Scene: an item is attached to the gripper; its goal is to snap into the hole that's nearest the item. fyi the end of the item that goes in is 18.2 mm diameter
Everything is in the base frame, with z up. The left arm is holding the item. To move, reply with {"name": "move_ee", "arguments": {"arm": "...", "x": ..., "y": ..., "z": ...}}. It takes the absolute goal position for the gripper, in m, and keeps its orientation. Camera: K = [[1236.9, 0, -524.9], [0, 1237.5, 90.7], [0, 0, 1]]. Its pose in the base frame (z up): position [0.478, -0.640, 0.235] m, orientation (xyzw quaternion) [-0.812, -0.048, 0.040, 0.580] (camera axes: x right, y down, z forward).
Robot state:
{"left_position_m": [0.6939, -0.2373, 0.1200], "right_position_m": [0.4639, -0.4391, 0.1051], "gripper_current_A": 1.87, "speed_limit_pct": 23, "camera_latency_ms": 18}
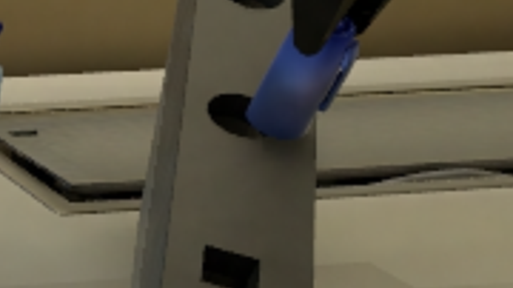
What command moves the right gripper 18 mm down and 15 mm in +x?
{"name": "move_ee", "arguments": {"arm": "right", "x": 0.4789, "y": -0.4391, "z": 0.0871}}
